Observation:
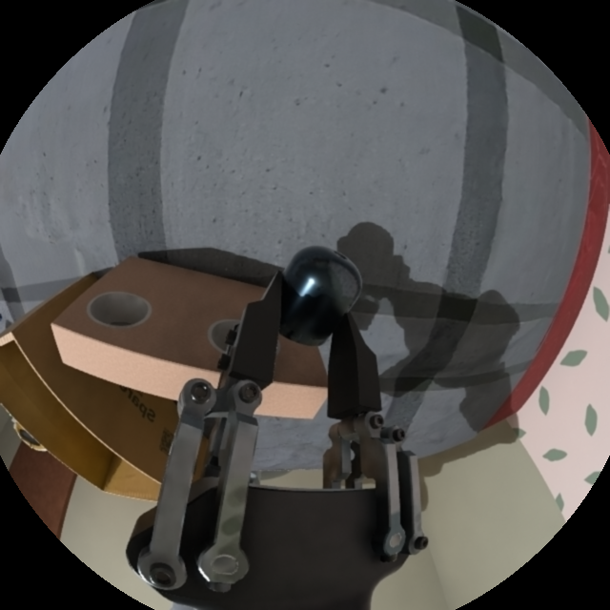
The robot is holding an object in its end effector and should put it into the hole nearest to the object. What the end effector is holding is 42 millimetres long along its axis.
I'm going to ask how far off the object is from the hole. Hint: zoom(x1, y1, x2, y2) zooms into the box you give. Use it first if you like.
zoom(140, 200, 370, 430)
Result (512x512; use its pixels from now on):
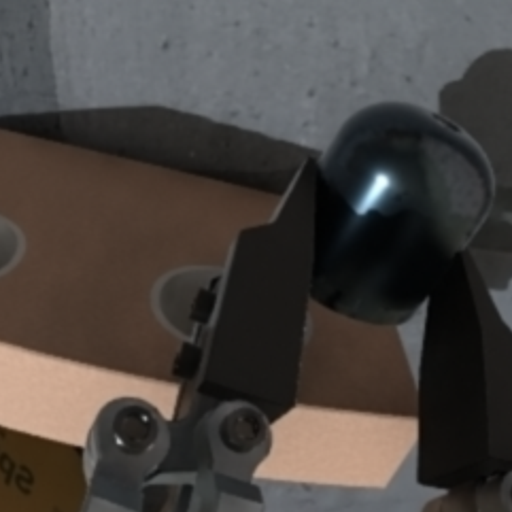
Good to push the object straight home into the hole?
Not yet. Swing the object's back end 10° to the left, pivoting on its leading end. Shift the object 23.5 mm to the left and 2.0 mm away from the viewer. Then slide it straight in.
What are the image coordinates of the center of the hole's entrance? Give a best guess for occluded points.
(232, 308)
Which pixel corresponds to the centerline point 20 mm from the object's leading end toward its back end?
(391, 206)
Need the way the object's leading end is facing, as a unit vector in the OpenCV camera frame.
[-0.50, 0.76, 0.43]
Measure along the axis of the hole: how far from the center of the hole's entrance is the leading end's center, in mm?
21.7 mm
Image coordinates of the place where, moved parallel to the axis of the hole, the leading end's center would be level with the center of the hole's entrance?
(319, 342)
